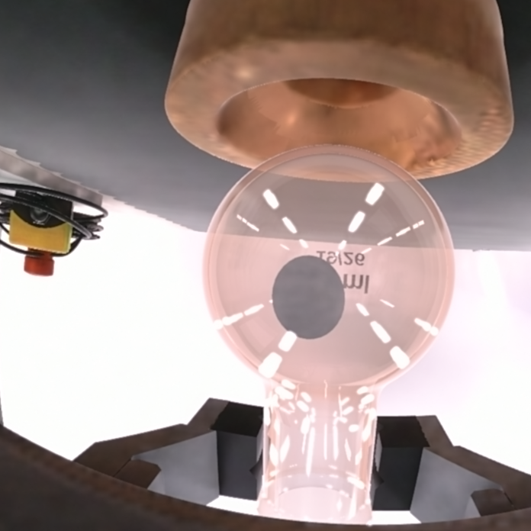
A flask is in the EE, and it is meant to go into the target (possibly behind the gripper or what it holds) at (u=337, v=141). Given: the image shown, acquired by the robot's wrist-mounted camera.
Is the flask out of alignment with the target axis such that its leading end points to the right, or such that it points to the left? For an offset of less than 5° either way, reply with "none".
none
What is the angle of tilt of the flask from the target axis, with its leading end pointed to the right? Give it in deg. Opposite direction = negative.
0
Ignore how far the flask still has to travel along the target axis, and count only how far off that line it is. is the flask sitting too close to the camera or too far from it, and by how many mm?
too close to the camera, 6 mm
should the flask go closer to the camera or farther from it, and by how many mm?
farther from the camera, 6 mm
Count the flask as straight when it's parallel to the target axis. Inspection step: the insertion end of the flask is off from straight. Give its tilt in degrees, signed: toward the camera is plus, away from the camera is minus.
2°
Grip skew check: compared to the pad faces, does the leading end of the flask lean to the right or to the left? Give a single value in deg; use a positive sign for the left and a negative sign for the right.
1
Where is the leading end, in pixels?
(335, 150)
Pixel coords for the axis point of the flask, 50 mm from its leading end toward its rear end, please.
(321, 388)
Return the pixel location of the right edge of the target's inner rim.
(455, 150)
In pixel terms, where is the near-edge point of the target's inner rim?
(341, 80)
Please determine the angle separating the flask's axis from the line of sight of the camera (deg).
73°
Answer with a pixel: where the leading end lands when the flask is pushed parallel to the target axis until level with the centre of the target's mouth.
(336, 130)
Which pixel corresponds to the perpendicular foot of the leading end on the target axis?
(336, 159)
